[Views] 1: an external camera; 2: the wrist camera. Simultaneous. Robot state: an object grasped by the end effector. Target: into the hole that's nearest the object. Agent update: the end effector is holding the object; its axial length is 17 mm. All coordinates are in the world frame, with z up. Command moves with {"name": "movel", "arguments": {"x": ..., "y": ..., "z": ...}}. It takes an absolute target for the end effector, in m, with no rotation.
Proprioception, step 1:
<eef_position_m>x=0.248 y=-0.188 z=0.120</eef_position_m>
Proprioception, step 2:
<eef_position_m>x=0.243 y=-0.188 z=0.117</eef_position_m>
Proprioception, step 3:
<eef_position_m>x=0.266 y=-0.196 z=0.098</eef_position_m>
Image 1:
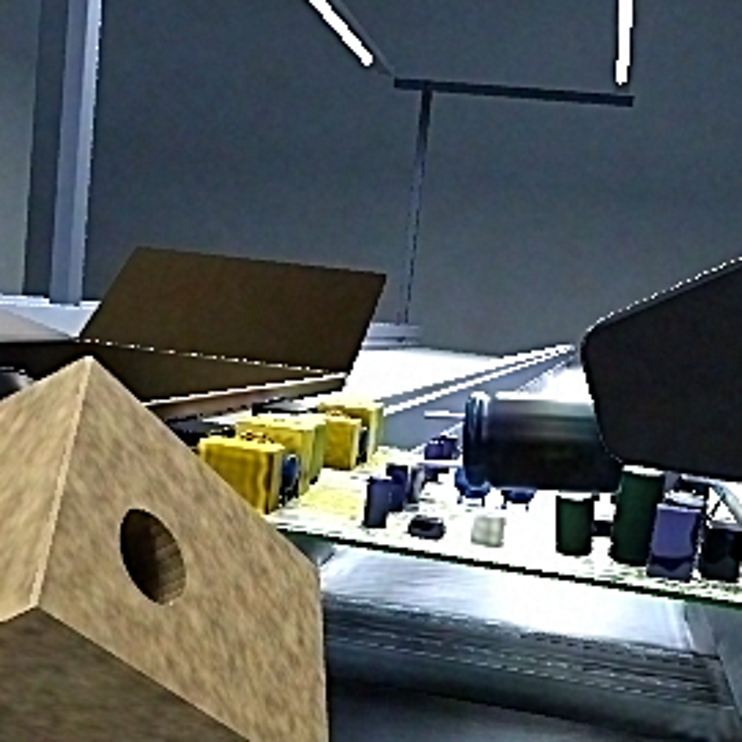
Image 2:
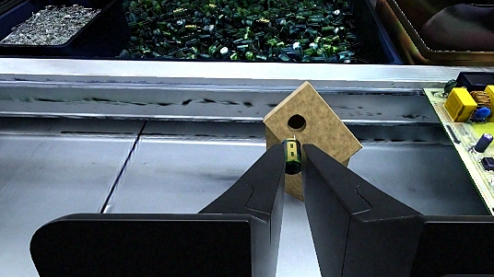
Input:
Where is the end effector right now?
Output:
x=0.266 y=-0.196 z=0.098
